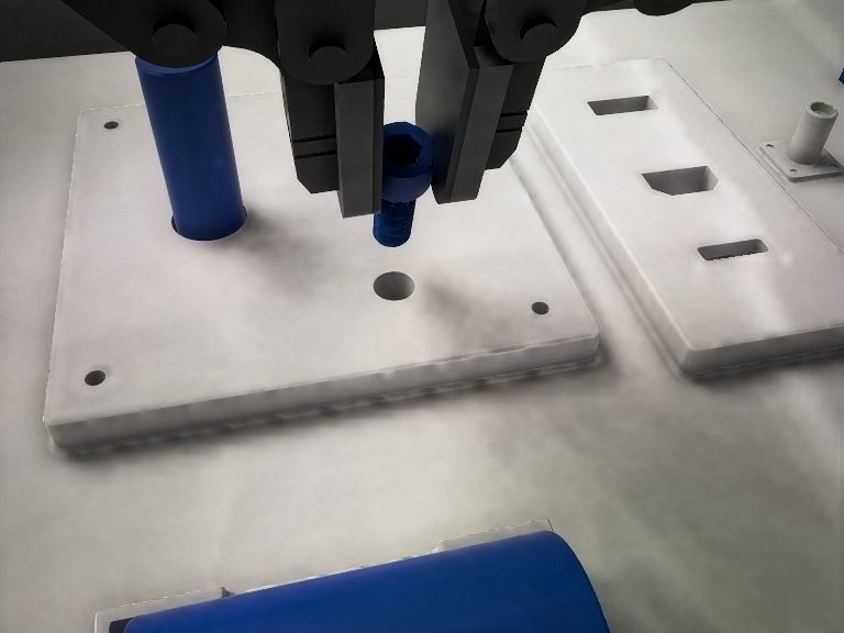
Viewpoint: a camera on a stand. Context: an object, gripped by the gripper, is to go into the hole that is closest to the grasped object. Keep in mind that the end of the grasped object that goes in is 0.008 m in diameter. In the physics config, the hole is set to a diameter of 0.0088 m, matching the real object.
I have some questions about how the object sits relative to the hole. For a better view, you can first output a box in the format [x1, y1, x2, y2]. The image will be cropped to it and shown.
[260, 40, 560, 340]
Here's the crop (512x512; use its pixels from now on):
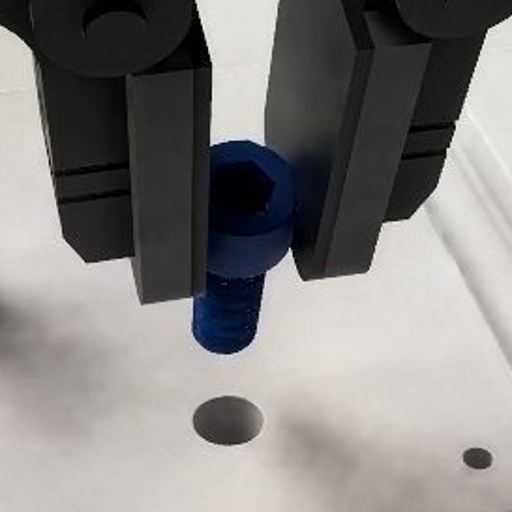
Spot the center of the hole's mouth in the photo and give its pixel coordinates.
(228, 419)
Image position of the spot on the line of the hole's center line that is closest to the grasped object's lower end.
(228, 349)
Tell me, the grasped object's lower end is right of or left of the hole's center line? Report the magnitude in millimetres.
Left, 0.5 mm
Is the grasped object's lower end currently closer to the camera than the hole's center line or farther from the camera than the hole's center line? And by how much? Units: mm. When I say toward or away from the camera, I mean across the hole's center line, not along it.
Farther, 4.3 mm
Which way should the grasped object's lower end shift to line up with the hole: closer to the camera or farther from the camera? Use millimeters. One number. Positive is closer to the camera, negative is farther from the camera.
4.3
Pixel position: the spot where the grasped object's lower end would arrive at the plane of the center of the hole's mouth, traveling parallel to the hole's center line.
(224, 397)
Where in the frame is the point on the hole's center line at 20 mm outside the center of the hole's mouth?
(228, 295)
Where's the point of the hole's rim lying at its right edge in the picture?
(263, 419)
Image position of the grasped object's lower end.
(224, 327)
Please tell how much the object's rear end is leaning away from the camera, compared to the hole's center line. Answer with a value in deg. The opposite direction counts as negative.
-19
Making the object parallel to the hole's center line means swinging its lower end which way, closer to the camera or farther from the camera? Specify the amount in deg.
Closer, 19°
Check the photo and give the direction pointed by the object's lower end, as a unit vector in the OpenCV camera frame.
[-0.10, 0.42, 0.90]
